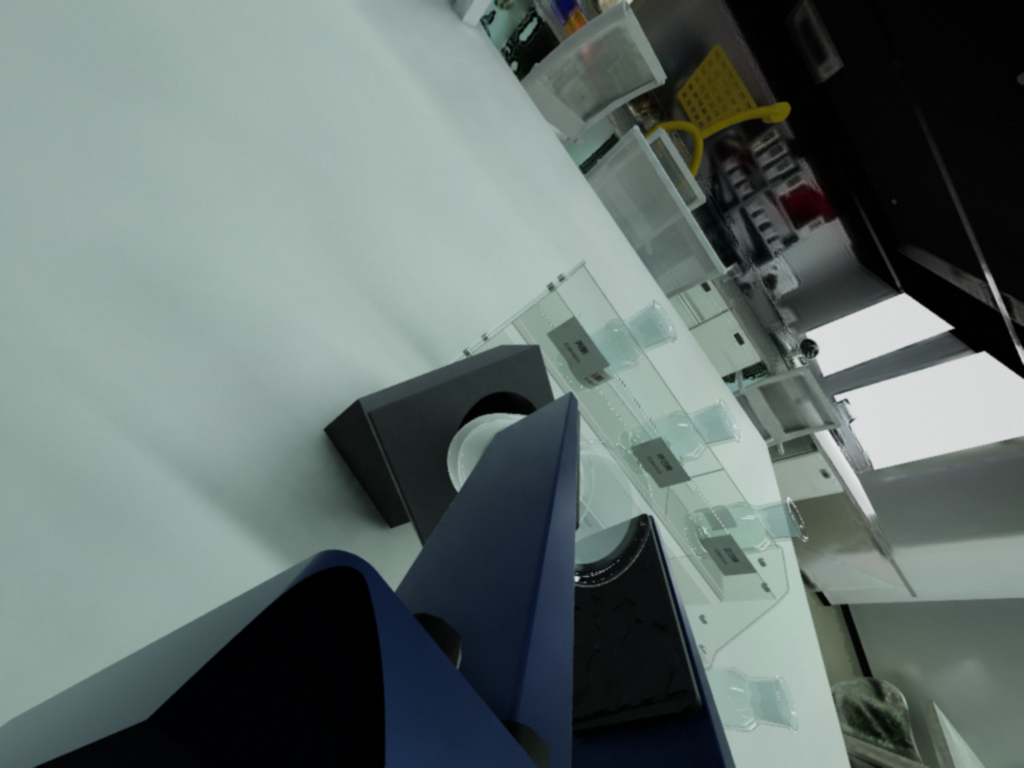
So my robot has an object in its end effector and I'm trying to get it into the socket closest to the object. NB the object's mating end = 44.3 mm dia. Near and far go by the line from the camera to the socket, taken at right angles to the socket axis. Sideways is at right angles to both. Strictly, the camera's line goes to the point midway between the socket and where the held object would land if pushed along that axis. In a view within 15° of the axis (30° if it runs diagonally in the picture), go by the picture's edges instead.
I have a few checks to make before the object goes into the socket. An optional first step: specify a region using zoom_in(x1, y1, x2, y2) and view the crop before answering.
zoom_in(330, 210, 760, 640)
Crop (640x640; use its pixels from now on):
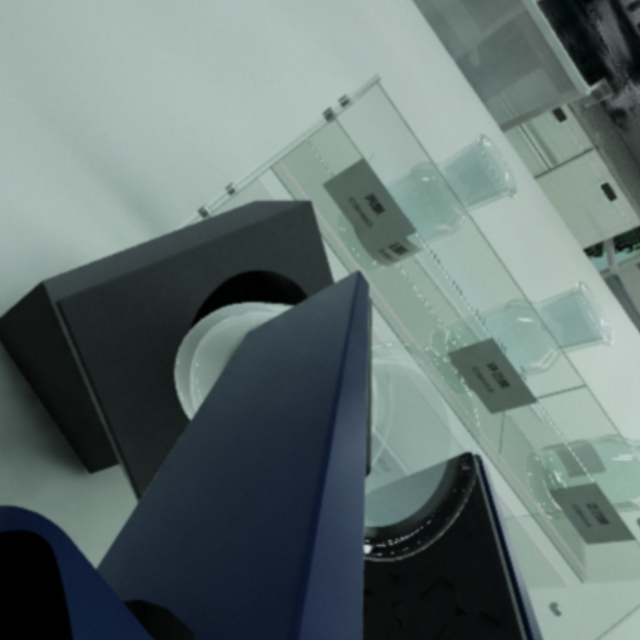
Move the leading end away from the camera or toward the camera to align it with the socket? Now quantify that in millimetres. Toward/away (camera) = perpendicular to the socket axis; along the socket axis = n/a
away, 2 mm
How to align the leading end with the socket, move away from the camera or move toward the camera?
away
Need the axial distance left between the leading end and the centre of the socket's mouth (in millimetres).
6 mm
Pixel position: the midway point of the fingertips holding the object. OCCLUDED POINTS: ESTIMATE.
[366, 402]
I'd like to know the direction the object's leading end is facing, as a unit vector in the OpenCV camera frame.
[-0.33, 0.05, 0.94]
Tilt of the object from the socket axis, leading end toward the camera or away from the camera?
away
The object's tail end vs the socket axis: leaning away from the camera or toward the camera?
toward
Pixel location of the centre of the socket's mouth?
[256, 341]
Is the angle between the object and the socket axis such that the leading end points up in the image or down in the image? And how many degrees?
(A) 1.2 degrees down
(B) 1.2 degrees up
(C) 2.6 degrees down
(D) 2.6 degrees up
C
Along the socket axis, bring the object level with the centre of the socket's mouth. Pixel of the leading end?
[235, 366]
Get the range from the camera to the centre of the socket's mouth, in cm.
18.4 cm
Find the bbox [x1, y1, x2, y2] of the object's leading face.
[174, 303, 305, 440]
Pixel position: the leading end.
[242, 371]
